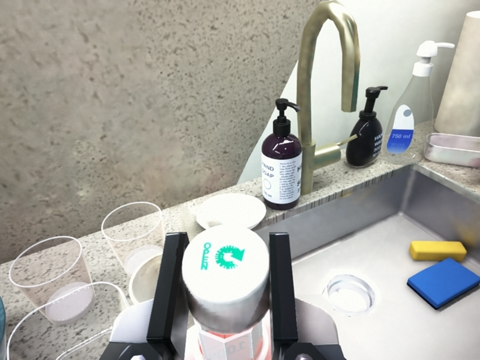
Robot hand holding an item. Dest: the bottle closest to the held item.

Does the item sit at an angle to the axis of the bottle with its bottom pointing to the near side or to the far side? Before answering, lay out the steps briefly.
If it were straight, the item would be seen about 38° from end-on
It's seen about 25° from end-on
Its rear end leans 38 - 25 = 13° to the near side, so its bottom points to the far side
Answer: Far side
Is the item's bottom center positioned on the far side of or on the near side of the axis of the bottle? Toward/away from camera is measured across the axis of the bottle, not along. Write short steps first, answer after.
Bottom at (229, 291), bottle at (226, 309)
Gap along the axis ≈ 8.3 mm
Pushed straight on, it lands at (231, 304)
Its miss has a component of 3.9 px to the far side
Scale that way ≈ 2.21 px/mm
Offset = 3.9 / 2.21 = 1.8 mm
Answer: Far side
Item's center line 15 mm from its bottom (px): (227, 272)
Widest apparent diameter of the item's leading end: 86 px
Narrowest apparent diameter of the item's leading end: 80 px
